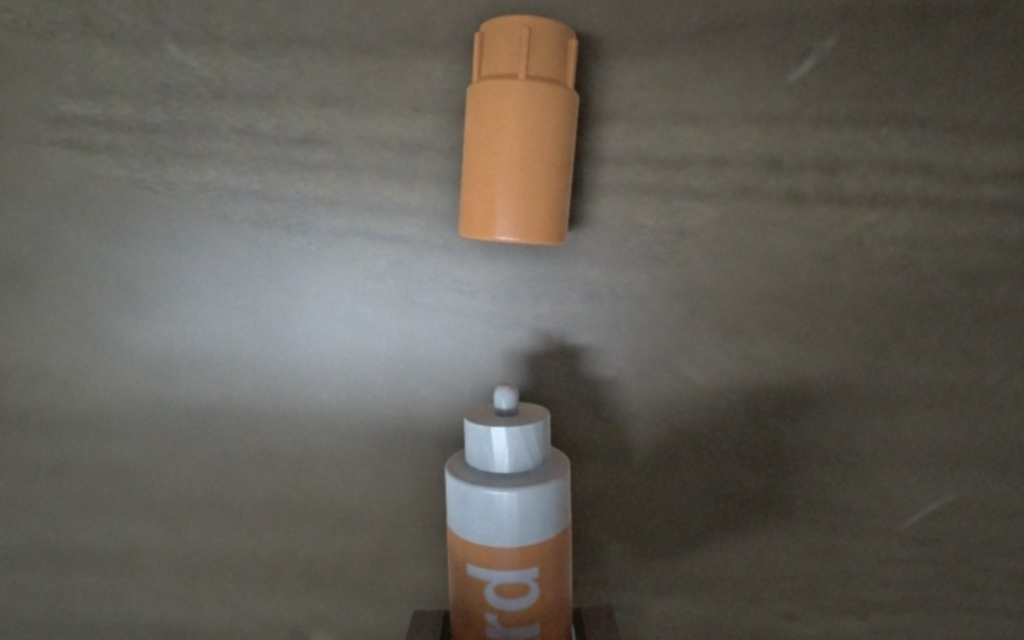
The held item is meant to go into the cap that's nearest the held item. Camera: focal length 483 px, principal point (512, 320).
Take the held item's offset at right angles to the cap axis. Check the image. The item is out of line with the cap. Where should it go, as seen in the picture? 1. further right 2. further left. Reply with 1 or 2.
2
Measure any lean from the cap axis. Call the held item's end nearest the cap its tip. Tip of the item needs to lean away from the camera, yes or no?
No
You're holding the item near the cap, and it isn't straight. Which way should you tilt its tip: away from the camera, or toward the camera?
toward
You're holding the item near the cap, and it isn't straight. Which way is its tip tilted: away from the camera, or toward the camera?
away
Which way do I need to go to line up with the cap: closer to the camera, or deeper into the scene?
Deeper into the scene.
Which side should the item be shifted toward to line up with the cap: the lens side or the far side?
the far side
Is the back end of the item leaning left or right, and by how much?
Right, 6°
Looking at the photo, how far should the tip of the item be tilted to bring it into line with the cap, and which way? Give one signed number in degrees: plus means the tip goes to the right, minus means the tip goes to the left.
6°
